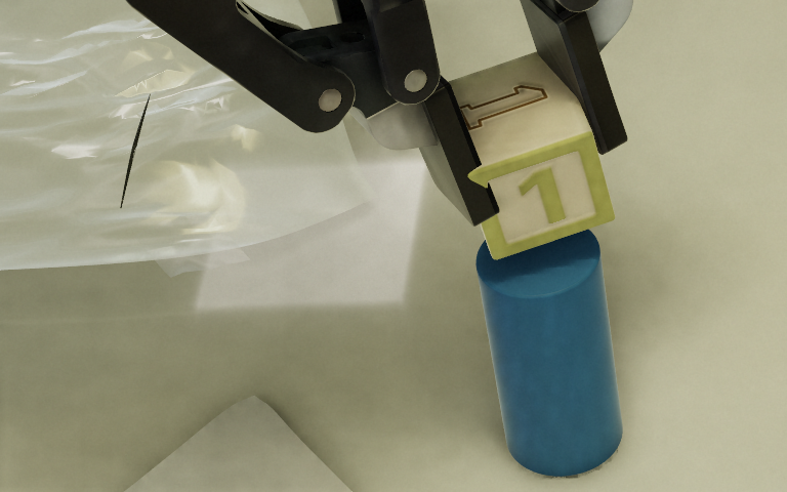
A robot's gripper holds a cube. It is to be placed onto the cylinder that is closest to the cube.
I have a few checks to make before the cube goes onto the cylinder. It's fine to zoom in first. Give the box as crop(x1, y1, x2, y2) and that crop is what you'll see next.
crop(360, 0, 750, 390)
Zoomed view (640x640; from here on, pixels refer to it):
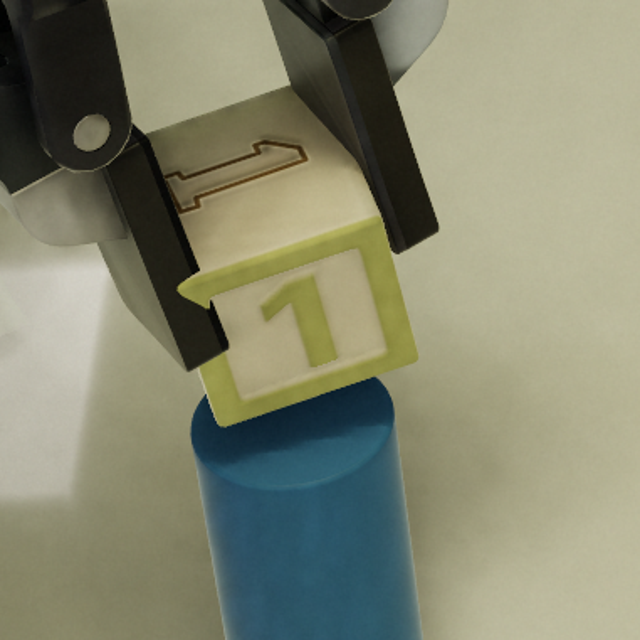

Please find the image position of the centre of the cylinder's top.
(291, 418)

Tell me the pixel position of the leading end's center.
(291, 323)

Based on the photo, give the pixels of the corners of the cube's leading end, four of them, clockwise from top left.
(165, 285), (358, 216), (422, 363), (220, 434)

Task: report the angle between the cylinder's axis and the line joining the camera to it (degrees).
49.3

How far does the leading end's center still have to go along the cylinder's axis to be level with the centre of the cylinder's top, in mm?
10.3 mm

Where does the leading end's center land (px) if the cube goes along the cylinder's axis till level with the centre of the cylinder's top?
(299, 379)

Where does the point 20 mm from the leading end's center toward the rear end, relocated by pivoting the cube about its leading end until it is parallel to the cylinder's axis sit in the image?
(274, 211)

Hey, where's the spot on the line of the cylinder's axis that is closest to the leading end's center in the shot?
(283, 362)

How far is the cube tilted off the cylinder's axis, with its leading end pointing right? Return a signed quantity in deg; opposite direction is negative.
5.9

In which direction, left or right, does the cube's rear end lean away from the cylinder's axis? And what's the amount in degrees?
5.9 degrees left

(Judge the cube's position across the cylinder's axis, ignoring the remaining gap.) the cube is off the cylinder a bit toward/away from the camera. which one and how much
away, 8.1 mm

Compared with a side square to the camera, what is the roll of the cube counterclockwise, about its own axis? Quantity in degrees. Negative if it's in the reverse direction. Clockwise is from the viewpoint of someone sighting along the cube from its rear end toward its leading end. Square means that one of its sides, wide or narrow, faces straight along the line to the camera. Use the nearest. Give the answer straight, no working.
3.6

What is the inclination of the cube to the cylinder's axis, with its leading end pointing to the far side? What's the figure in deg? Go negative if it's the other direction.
7.3

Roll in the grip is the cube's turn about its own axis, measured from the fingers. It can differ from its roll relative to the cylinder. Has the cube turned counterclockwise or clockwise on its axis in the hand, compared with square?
Clockwise
